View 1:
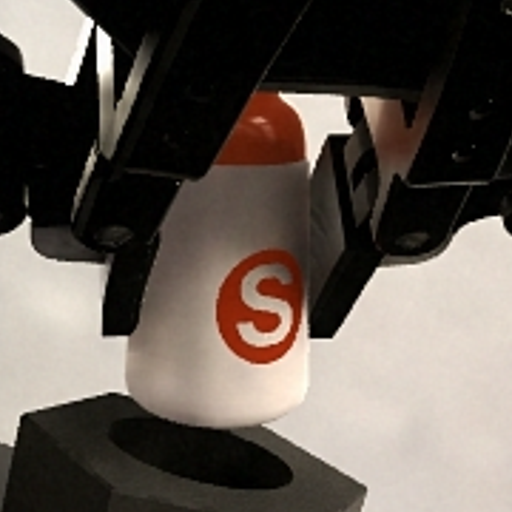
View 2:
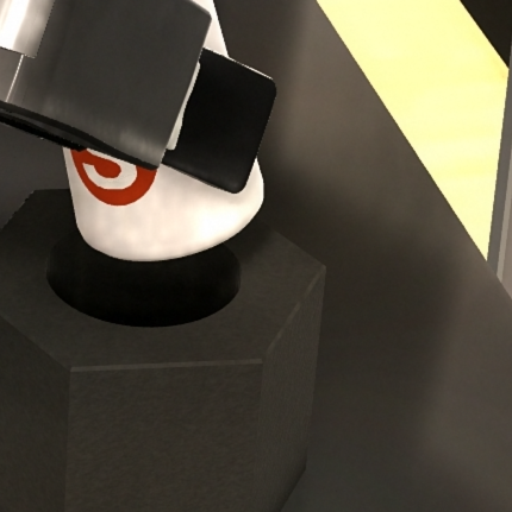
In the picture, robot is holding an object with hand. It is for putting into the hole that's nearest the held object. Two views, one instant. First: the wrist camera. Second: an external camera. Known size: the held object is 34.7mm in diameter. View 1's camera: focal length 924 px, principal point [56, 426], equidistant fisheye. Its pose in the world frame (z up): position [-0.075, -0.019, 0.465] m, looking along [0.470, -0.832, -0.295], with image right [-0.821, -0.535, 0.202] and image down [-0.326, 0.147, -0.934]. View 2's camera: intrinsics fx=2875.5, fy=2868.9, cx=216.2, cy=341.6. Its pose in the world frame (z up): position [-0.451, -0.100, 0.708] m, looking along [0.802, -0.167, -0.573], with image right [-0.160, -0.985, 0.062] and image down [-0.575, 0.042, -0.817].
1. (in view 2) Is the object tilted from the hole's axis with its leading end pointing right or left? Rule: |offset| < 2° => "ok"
right
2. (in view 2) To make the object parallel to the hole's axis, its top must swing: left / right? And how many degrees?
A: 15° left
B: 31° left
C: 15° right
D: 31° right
C
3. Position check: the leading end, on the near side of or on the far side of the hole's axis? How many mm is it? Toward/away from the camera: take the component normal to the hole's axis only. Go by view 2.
far side, 3 mm
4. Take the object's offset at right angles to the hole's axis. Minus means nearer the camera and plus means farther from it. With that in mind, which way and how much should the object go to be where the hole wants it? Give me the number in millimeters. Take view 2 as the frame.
-3 mm
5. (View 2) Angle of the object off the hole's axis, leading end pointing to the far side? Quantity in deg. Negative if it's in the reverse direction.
-4
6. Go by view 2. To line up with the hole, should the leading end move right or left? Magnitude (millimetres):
left, 5 mm
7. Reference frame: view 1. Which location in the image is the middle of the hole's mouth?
[200, 450]
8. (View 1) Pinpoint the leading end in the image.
[215, 395]
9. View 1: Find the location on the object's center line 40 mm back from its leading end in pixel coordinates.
[222, 186]
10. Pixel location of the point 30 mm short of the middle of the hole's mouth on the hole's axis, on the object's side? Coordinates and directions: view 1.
[240, 295]
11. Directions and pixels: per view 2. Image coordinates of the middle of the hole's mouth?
[143, 270]
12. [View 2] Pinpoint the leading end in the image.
[174, 219]
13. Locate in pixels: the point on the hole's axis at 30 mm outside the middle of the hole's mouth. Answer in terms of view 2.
[151, 130]
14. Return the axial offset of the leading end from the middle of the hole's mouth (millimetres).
10 mm
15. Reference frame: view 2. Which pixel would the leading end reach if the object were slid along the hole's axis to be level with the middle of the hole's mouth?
[171, 264]
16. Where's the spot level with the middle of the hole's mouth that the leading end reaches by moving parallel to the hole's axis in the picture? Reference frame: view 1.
[202, 442]
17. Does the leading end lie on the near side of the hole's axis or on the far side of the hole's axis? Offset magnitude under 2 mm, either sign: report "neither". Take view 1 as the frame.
far side
